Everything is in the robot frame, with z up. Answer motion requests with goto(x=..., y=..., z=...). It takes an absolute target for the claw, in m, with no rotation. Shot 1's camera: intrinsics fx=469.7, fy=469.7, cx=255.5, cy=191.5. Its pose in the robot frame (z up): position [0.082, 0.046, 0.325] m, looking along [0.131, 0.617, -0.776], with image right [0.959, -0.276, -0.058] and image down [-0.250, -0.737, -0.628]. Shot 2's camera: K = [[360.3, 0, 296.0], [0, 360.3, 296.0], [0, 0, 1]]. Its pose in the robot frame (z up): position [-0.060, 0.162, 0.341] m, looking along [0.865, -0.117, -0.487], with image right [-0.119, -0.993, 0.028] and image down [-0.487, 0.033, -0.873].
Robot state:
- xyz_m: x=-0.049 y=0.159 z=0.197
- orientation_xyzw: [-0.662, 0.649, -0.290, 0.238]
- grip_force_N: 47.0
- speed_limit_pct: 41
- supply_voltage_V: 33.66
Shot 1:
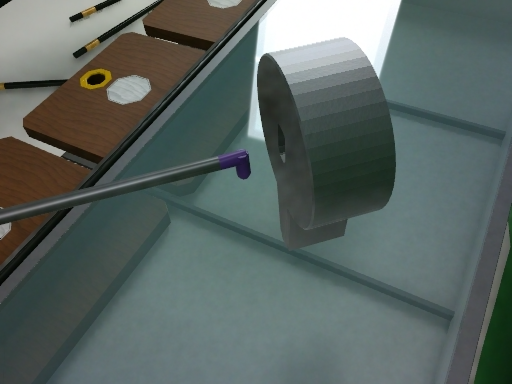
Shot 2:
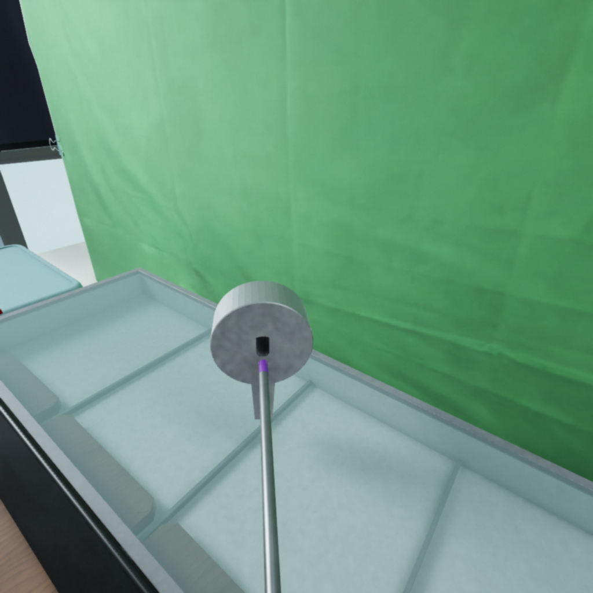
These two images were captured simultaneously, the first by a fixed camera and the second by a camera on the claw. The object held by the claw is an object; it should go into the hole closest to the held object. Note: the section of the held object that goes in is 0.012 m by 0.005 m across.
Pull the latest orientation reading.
[-0.662, 0.649, -0.290, 0.238]
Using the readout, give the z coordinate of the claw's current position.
0.197
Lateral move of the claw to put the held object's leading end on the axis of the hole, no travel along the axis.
goto(x=-0.049, y=0.159, z=0.202)
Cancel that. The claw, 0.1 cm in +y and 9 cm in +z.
goto(x=-0.049, y=0.160, z=0.287)
